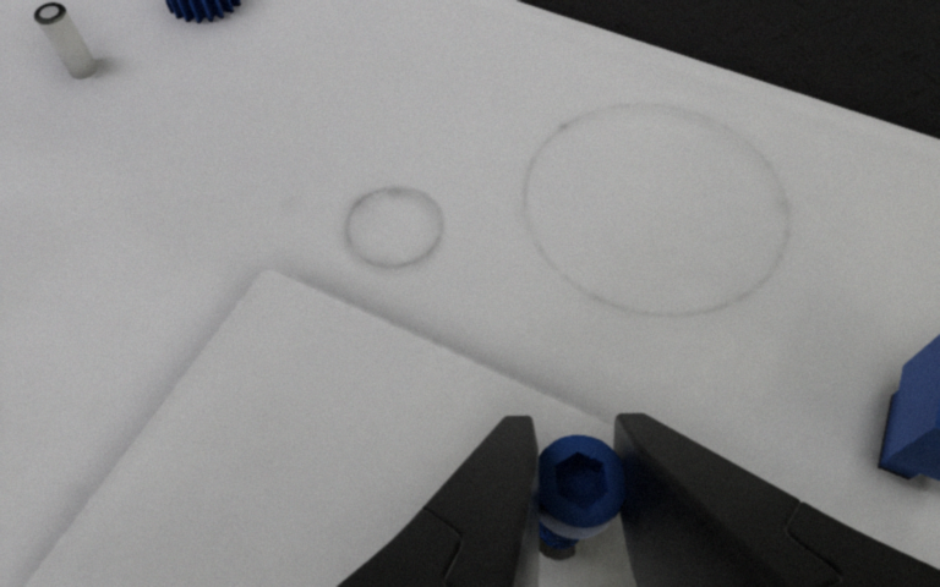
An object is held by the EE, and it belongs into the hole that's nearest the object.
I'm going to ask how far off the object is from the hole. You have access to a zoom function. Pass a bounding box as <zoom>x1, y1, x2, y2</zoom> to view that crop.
<zoom>490, 457, 620, 587</zoom>
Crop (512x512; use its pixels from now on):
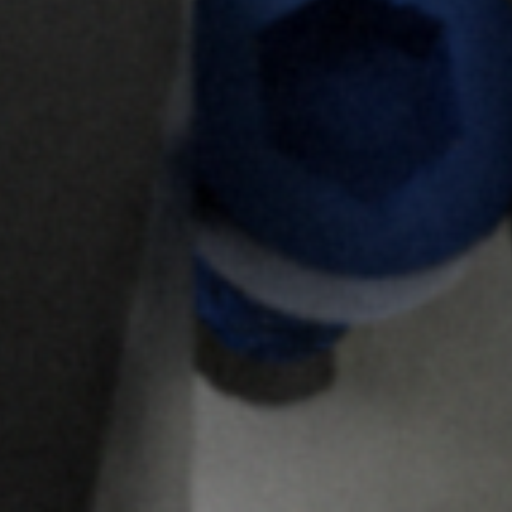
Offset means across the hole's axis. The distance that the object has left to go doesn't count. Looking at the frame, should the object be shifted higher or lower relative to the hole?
Lower
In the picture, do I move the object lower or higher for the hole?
Move it lower in the picture.
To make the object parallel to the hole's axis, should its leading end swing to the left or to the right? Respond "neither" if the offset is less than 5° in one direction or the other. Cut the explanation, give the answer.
neither
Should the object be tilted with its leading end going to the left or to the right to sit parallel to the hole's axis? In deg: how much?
Right, 1°
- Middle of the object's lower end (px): (272, 262)
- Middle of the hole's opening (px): (268, 294)
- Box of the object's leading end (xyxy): [176, 164, 368, 363]
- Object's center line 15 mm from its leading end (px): (314, 177)
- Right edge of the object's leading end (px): (369, 262)
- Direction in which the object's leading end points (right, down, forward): [0.00, 0.48, 0.87]
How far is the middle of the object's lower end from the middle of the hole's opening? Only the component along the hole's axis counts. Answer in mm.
Can't tell exactly when looking along the axis: probably 0 to 11 mm. A look from the side would help.
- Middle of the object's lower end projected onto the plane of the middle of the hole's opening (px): (266, 277)
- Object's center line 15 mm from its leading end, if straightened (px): (308, 170)
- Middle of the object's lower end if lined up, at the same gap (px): (274, 279)
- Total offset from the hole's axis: 0.7 mm
